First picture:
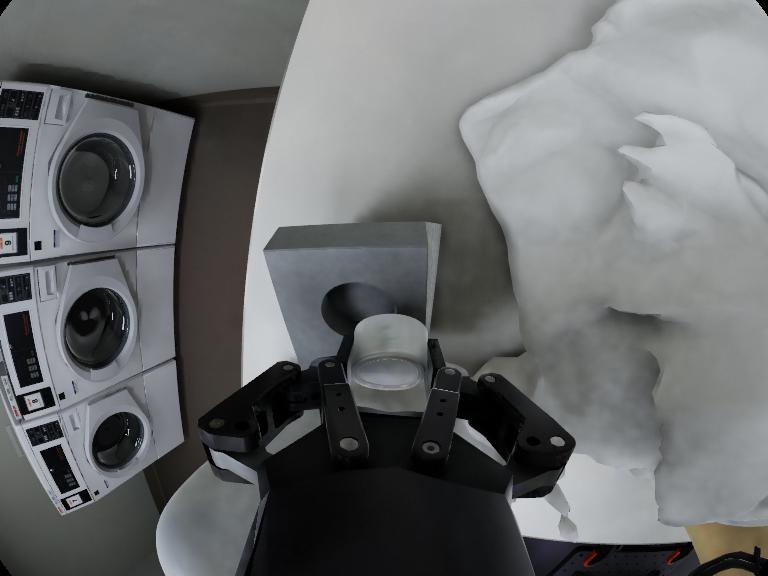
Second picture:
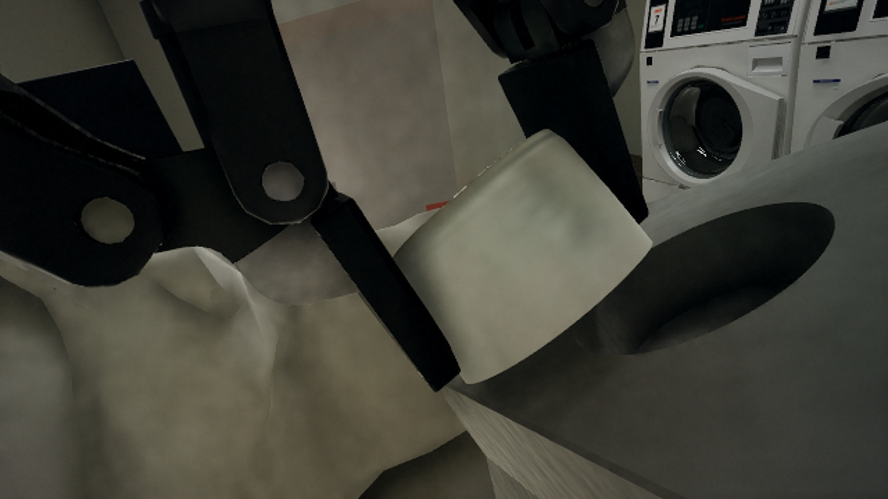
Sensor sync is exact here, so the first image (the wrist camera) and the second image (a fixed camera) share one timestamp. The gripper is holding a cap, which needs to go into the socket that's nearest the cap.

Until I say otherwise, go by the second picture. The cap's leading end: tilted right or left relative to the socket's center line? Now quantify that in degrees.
Right, 5 deg

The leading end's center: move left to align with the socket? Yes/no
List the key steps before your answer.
Leading end at (552, 313), socket at (680, 275)
Gap along the axis ≈ 5.7 mm
Pushed straight in, it lands at (569, 336)
Its miss has a component of 126.3 px left
Scale that way ≈ 5.49 px/mm
Offset = 126.3 / 5.49 = 23.0 mm
=> No

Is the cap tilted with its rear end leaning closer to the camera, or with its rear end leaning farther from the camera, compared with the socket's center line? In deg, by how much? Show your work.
If it were straight, the cap would be seen about 73° from end-on
It's seen about 81° from end-on
Its rear end leans 81 - 73 = 8° farther from the camera, so its leading end points closer to the camera
=> Farther, 8 deg
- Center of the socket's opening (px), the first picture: (358, 313)
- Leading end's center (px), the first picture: (391, 336)
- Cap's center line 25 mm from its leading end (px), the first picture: (389, 372)
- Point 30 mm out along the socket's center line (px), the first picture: (352, 351)
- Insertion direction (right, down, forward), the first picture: [0.05, -0.60, 0.80]
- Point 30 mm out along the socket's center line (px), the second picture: (587, 138)
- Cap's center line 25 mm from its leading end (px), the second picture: (474, 214)
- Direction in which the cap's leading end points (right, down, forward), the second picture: [0.61, 0.79, -0.11]
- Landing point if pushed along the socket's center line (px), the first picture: (391, 329)

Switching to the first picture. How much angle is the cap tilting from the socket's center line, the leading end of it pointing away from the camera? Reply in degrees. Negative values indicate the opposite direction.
-9

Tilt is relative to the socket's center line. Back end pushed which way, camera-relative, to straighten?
Toward the camera.
